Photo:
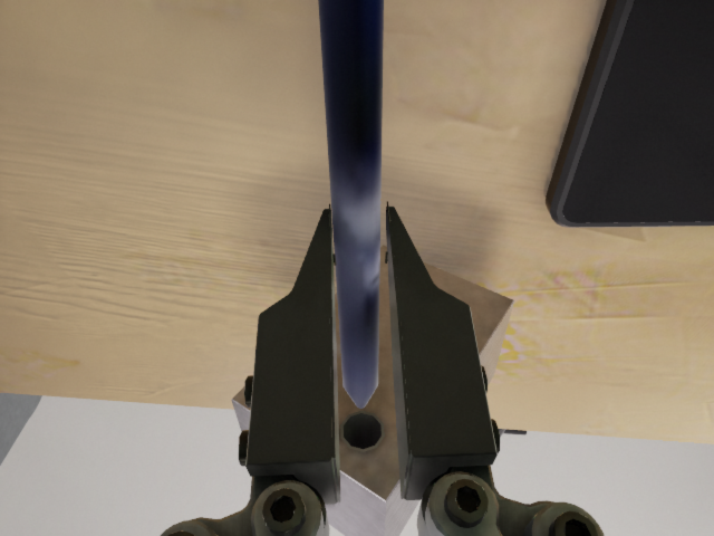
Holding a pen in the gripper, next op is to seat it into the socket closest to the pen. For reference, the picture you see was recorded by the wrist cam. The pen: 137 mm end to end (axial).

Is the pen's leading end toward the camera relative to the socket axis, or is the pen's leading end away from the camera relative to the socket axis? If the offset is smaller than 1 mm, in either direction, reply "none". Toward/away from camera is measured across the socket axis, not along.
Away
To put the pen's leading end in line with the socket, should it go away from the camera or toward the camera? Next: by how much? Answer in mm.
Toward, 5 mm
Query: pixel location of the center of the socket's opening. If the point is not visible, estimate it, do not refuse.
(362, 430)
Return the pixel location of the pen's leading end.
(361, 404)
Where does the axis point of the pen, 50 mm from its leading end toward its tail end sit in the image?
(358, 294)
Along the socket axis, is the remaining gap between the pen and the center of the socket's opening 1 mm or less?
No
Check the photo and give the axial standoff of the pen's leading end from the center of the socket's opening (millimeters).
7 mm
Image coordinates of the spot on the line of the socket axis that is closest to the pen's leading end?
(362, 419)
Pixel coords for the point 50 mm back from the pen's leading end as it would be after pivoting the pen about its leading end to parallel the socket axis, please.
(358, 295)
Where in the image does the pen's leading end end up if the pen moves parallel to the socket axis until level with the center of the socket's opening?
(361, 415)
